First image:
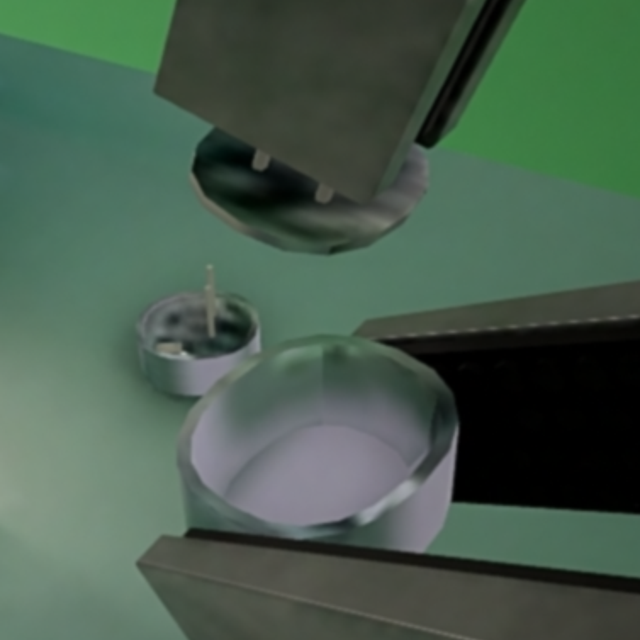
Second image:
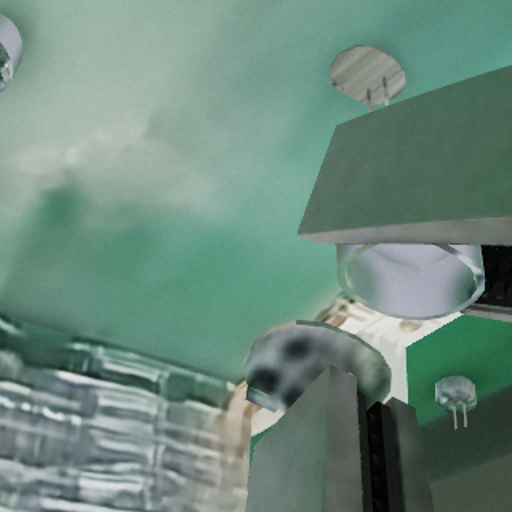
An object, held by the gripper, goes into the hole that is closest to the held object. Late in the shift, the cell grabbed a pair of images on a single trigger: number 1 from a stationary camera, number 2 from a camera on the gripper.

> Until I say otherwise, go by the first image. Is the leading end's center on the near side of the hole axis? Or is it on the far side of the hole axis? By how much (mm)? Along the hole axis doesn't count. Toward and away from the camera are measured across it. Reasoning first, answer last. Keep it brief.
The first image: leading end at (306, 175), hole at (313, 431)
The second image: leading end at (318, 373), hole at (413, 280)
Let g be the gap along the axis, d the offset away from the first image's camera, and s the offset to the right in the first image
s ≈ -0.3 mm
In the first image it looks 24.8 mm out along the axis: 0.66 g + 0.75 d = 24.8
In the second image it looks 13.7 mm out along the axis: 0.81 g - 0.12 d - 0.57 s = 13.7
Solving: g = 19.1 mm, d = 16.2 mm
Answer: far side, 16.2 mm
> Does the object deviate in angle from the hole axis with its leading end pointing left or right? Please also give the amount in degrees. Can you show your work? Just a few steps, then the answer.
Leading end at (306, 175)
10 mm back along its center line: (341, 87)
If it were straight, that would be at (305, 87)
The difference has a component of 36.4 px right
At about 12.06 px/mm, that's 36.4 / 12.06 = 3.0 mm
Its back end leans asin(3.0 / 10) = 17° that way, so its leading end points left
Answer: left, 17 deg
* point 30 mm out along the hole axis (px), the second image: (422, 438)
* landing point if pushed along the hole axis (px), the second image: (320, 277)
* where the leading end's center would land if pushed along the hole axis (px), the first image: (308, 316)
